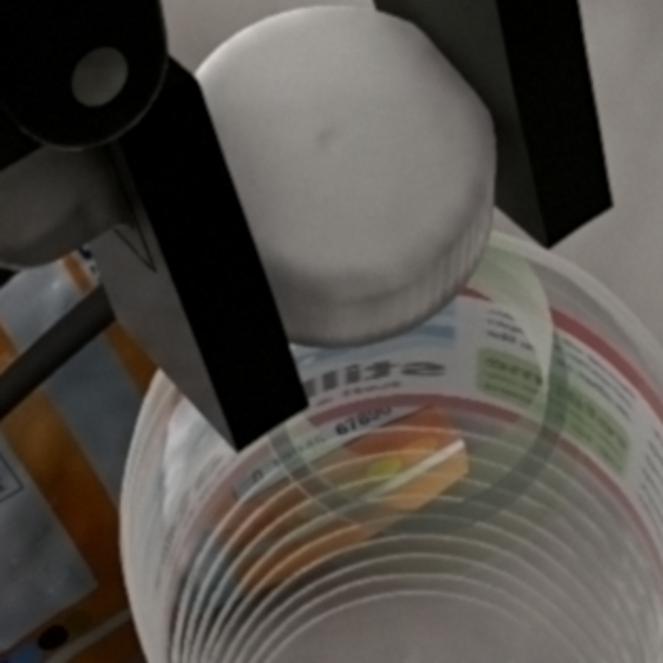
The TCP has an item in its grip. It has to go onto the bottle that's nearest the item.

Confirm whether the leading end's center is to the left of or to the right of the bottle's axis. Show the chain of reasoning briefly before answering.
Leading end at [333, 202], bottle at [413, 381]
Gap along the axis ≈ 17.0 mm
Pushed straight on, it lands at [342, 286]
Its miss has a component of 64.2 px left
Scale that way ≈ 11.03 px/mm
Offset = 64.2 / 11.03 = 5.8 mm
So: left

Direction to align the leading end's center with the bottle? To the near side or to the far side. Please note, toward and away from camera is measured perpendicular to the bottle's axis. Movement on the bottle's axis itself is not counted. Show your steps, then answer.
Leading end at [333, 202], bottle at [413, 381]
Gap along the axis ≈ 17.0 mm
Pushed straight on, it lands at [342, 286]
Its miss has a component of 99.5 px to the far side
Scale that way ≈ 10.12 px/mm
Offset = 99.5 / 10.12 = 9.8 mm
So: near side

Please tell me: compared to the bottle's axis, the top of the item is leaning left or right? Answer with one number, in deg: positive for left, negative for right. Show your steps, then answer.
Leading end at [333, 202]
10 mm back along its center line: [331, 145]
If it were straight, that would be at [327, 146]
The difference has a component of 3.6 px right
At about 12.3 px/mm, that's 3.6 / 12.3 = 0.3 mm
Its top leans asin(0.3 / 10) = 2° that way, so its leading end points left
So: -2

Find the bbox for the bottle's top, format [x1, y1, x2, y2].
[259, 242, 569, 528]

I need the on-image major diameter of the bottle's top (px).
311

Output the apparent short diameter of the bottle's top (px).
285

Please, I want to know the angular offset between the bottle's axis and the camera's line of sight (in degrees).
23

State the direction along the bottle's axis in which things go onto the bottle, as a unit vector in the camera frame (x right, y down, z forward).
[0.06, 0.46, 0.88]

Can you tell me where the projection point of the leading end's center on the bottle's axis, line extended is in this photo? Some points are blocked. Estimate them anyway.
[410, 302]
